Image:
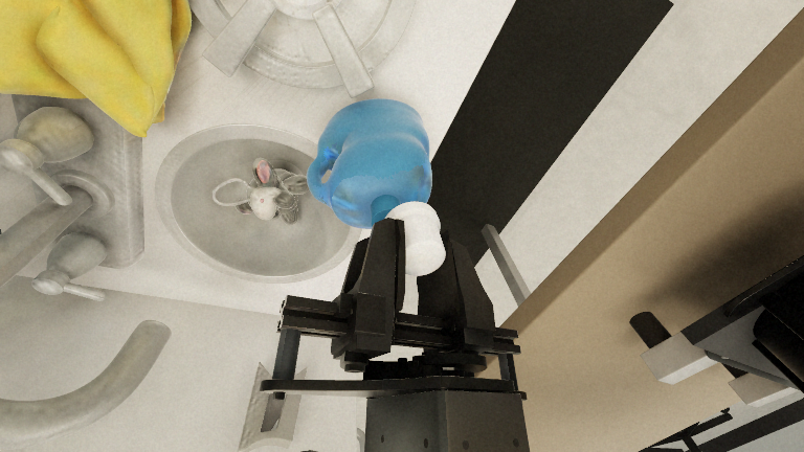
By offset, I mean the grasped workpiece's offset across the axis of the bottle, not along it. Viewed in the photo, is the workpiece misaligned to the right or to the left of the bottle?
Right
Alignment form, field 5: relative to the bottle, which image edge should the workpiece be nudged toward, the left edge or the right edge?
Left edge
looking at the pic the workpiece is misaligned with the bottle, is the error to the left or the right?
to the right
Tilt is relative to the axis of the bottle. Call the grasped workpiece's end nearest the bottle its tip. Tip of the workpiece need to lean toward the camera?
No
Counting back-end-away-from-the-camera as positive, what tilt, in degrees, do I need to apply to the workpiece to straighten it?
-2 degrees
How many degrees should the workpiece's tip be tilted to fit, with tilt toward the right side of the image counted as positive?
4°
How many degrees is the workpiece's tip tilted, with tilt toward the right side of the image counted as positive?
-4°
